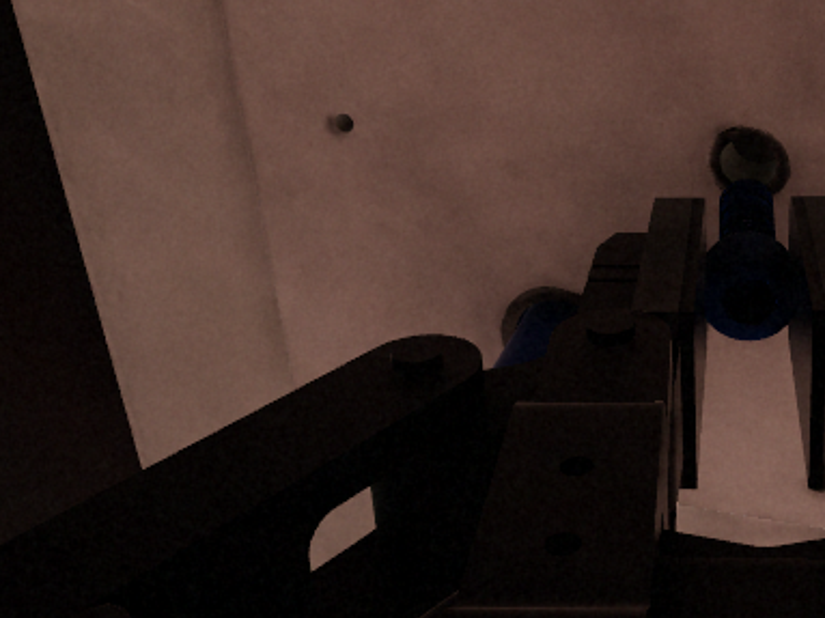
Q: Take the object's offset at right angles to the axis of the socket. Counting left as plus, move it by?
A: 1.7 mm
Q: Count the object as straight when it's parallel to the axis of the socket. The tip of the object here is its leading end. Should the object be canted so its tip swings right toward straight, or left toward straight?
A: Right
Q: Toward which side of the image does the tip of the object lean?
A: Left
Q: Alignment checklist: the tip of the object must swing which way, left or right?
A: right
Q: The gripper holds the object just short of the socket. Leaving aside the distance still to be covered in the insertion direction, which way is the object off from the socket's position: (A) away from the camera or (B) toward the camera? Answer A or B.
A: A
